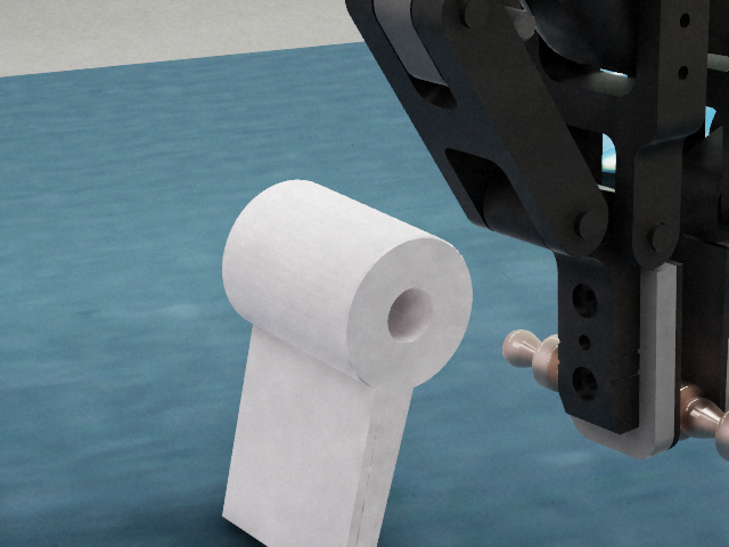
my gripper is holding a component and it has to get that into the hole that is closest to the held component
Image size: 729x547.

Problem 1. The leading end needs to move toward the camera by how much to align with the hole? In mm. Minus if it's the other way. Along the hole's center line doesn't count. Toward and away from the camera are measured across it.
8

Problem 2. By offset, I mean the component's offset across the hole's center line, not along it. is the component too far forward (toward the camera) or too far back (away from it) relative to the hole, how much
too far back, 8 mm

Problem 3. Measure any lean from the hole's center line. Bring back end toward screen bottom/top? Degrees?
Toward screen bottom, 3°

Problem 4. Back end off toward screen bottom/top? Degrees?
Toward screen top, 3°

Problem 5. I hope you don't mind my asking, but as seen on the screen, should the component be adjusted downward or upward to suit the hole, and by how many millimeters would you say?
Downward, 4 mm

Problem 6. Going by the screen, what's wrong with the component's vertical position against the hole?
It's high

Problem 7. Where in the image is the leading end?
[511, 345]

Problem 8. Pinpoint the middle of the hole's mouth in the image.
[410, 315]

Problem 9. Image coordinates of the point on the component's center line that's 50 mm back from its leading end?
[695, 416]

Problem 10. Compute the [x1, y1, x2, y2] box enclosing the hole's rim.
[387, 287, 433, 343]

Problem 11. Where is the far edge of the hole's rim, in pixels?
[429, 324]

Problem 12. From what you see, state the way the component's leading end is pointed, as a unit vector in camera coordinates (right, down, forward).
[-0.63, -0.24, 0.73]

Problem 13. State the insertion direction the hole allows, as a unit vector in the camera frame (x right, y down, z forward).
[-0.61, -0.29, 0.74]

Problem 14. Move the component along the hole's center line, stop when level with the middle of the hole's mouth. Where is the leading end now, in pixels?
[441, 311]

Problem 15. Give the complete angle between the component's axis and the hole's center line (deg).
3 degrees
